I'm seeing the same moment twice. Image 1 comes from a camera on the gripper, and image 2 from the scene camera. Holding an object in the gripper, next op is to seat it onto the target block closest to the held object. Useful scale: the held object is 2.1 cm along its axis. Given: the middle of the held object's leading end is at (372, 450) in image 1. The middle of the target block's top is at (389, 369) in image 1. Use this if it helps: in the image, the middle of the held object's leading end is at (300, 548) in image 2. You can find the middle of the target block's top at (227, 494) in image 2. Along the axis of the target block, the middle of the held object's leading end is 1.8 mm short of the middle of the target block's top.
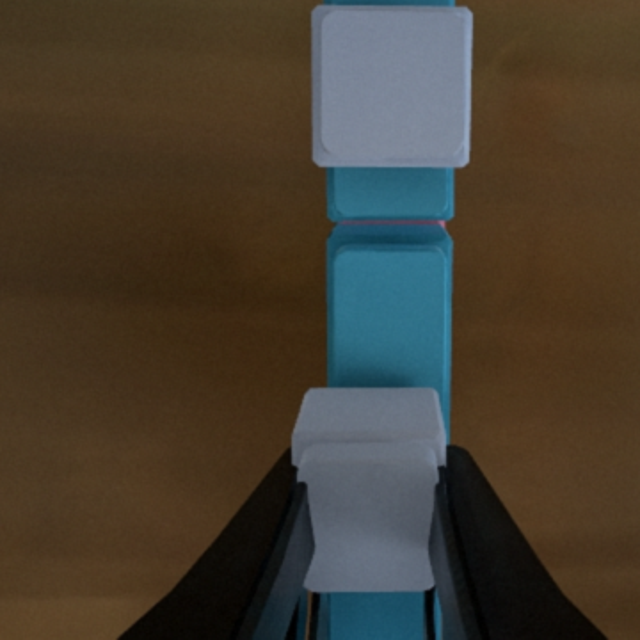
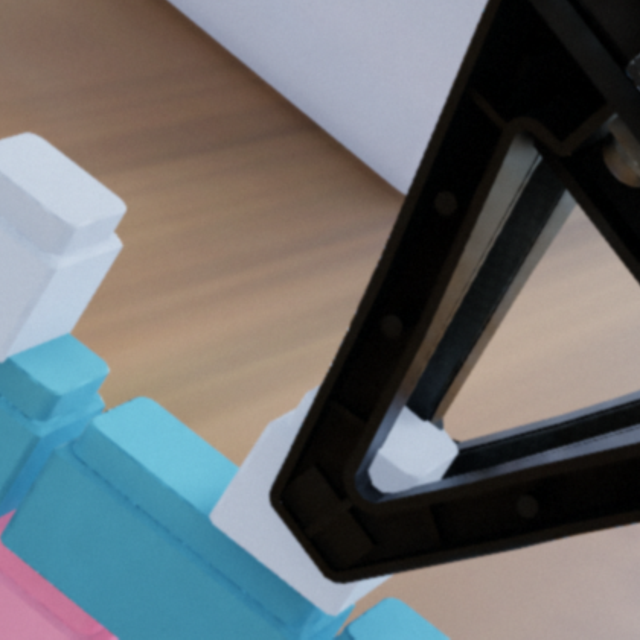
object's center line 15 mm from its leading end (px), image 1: (369, 503)
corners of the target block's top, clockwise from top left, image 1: (331, 248), (448, 248), (444, 484), (332, 485)
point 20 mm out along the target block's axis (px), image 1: (391, 424)
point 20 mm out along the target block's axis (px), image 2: (306, 372)
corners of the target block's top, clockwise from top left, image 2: (83, 419), (144, 391), (368, 568), (314, 604)
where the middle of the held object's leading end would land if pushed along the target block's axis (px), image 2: (293, 558)
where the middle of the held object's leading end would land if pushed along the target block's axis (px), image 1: (372, 444)
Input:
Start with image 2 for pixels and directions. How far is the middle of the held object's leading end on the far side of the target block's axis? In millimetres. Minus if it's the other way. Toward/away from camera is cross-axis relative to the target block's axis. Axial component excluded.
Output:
-5
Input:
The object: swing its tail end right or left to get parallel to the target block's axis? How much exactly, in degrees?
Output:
0°
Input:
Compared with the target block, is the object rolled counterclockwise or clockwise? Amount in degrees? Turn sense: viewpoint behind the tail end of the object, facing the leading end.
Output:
1° counterclockwise
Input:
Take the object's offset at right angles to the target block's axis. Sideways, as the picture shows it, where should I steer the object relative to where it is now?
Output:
Further left
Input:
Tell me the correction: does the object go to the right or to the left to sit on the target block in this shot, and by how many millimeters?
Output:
To the left, 11 millimeters
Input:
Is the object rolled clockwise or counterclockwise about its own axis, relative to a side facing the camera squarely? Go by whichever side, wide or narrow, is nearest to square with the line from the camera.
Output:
clockwise
